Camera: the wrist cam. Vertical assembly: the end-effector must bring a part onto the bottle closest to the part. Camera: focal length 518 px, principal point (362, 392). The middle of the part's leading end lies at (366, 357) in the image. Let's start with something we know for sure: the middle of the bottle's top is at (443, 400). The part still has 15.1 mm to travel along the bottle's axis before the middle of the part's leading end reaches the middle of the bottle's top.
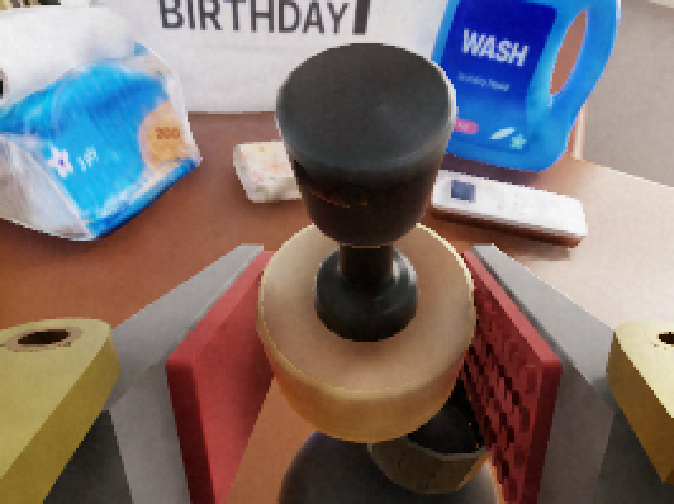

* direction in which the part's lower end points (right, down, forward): [0.01, 0.40, 0.92]
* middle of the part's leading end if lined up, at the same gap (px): (463, 361)
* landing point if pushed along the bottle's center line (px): (355, 398)
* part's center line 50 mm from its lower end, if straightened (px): (429, 112)
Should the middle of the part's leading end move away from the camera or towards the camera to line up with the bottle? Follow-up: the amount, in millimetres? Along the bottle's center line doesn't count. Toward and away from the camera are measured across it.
away, 8.6 mm
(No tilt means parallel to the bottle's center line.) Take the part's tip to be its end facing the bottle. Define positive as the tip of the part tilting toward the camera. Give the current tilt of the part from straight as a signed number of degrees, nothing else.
-14
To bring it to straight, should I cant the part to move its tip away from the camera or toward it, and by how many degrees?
Tip toward the camera, 14°
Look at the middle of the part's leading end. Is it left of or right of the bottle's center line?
left
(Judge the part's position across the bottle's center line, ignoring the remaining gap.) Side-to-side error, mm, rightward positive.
-19.2 mm
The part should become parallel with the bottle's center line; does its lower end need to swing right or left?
left
